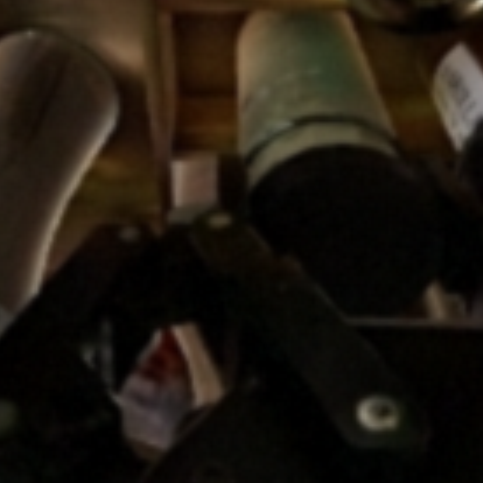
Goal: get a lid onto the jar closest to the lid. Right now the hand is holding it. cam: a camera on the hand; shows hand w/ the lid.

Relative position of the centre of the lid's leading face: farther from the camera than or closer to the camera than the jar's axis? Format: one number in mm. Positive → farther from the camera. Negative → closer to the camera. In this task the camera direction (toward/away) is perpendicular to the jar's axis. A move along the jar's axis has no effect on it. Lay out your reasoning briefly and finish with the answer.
Leading end at (332, 230), jar at (326, 208)
Gap along the axis ≈ 8.1 mm
Pushed straight on, it lands at (328, 209)
Its miss has a component of 1.2 px farther from the camera
Scale that way ≈ 2.72 px/mm
Offset = 1.2 / 2.72 = 0.4 mm
Final answer: +0.4

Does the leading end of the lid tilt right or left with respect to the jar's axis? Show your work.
Leading end at (332, 230)
10 mm back along its center line: (340, 252)
If it were straight, that would be at (338, 258)
The difference has a component of 3.6 px right
At about 4.14 px/mm, that's 3.6 / 4.14 = 0.9 mm
Its rear end leans asin(0.9 / 10) = 5° that way, so its leading end points left
Final answer: left

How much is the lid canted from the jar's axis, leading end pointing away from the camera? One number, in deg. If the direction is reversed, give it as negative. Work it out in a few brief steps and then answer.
Leading end at (332, 230)
10 mm back along its center line: (340, 252)
If it were straight, that would be at (338, 258)
The difference has a component of 4.8 px closer to the camera
At about 2.8 px/mm, that's 4.8 / 2.8 = 1.7 mm
Its rear end leans asin(1.7 / 10) = 10° that way, so its leading end points farther from the camera
Final answer: +10
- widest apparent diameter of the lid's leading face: 195 px
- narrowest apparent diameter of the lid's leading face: 159 px
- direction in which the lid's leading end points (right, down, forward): [0.01, -0.46, 0.89]
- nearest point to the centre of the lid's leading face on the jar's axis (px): (330, 229)
